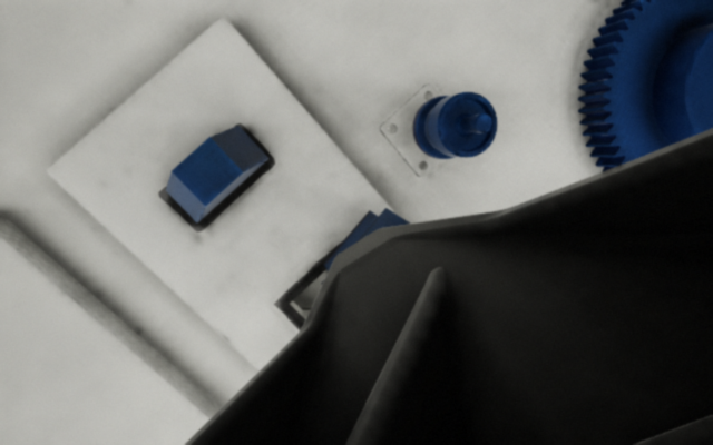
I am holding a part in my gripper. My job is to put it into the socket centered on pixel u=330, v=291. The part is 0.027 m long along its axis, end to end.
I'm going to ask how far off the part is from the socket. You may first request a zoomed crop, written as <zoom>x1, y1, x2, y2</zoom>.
<zoom>180, 130, 470, 420</zoom>
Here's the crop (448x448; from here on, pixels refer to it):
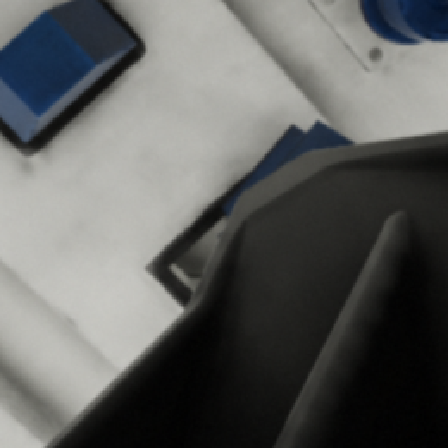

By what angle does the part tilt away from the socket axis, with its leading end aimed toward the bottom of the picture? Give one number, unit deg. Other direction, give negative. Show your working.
Leading end at (275, 180)
10 mm back along its center line: (295, 200)
If it were straight, that would be at (290, 194)
The difference has a component of 6.9 px toward the bottom of the picture
At about 7.0 px/mm, that's 6.9 / 7.0 = 1.0 mm
Its back end leans asin(1.0 / 10) = 6° that way, so its leading end points toward the top of the picture
Answer: -6

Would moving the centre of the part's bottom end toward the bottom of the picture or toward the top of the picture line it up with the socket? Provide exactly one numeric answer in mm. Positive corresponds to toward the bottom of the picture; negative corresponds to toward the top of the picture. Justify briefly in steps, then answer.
Leading end at (275, 180), socket at (232, 248)
Gap along the axis ≈ 2.8 mm
Pushed straight in, it lands at (271, 177)
Its miss has a component of 69.3 px toward the top of the picture
Scale that way ≈ 6.27 px/mm
Offset = 69.3 / 6.27 = 11.1 mm
Answer: +11.1

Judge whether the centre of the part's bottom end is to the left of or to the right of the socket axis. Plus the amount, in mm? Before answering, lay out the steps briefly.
Leading end at (275, 180), socket at (232, 248)
Gap along the axis ≈ 2.8 mm
Pushed straight in, it lands at (271, 177)
Its miss has a component of 39.7 px to the right
Scale that way ≈ 6.34 px/mm
Offset = 39.7 / 6.34 = 6.3 mm
Answer: 6.3 mm right
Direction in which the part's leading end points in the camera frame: [-0.27, -0.23, 0.93]
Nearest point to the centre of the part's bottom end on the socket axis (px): (235, 253)
